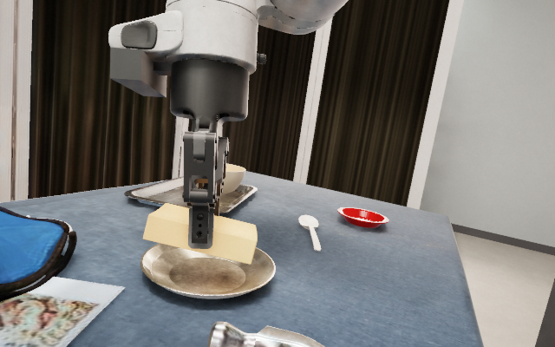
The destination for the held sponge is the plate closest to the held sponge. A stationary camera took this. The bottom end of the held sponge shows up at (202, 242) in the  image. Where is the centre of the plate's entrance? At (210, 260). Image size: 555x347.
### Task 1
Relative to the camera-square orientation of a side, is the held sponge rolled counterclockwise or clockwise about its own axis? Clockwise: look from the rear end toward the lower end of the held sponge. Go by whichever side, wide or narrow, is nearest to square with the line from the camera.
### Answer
Clockwise

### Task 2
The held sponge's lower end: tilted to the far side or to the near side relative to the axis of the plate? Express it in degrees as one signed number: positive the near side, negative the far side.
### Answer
5

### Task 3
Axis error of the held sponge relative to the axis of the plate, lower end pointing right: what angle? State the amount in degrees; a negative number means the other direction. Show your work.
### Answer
Lower end at (202, 242)
10 mm back along its center line: (205, 232)
If it were straight, that would be at (203, 232)
The difference has a component of 1.4 px right
At about 1.01 px/mm, that's 1.4 / 1.01 = 1.4 mm
Its rear end leans asin(1.4 / 10) = 8° that way, so its lower end points left
Answer: -8
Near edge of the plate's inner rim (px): (208, 293)
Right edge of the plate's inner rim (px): (273, 264)
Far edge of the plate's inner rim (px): (212, 237)
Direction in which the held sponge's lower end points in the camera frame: [-0.26, 0.96, 0.04]
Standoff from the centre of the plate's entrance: 21.9 mm
